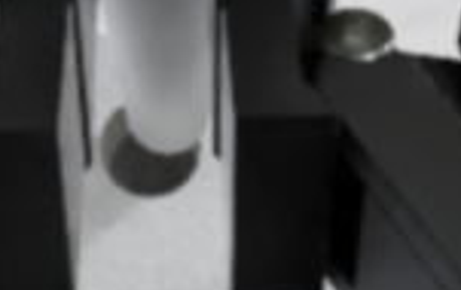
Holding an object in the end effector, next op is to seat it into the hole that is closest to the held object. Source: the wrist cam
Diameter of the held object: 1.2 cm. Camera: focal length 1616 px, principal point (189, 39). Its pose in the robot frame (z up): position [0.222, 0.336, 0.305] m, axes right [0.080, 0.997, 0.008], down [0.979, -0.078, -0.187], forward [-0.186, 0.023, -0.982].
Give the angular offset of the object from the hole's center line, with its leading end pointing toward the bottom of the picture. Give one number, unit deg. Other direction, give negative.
0
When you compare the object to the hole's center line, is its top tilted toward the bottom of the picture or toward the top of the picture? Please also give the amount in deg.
0°
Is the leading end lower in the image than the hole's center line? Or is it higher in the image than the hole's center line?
Higher
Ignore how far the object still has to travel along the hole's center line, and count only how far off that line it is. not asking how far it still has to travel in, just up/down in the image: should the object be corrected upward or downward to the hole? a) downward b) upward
a
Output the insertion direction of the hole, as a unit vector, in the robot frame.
[0.00, 0.00, -1.00]
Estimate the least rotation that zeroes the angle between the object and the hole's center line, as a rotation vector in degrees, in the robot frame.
[0, 0, 0]
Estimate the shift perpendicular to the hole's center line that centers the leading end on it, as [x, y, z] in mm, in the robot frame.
[2.9, -3.1, 0.0]
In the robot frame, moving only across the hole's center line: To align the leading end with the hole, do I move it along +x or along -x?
+x
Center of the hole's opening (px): (150, 146)
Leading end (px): (168, 113)
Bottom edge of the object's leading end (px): (168, 155)
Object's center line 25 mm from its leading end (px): (166, 84)
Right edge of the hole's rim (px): (201, 146)
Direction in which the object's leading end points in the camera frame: [0.00, 0.20, 0.98]
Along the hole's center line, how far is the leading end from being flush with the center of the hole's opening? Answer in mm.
Can't tell exactly from nearly end-on: probably 9 to 35 mm. A side view would help.
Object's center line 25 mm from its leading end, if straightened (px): (167, 86)
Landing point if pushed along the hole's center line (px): (168, 126)
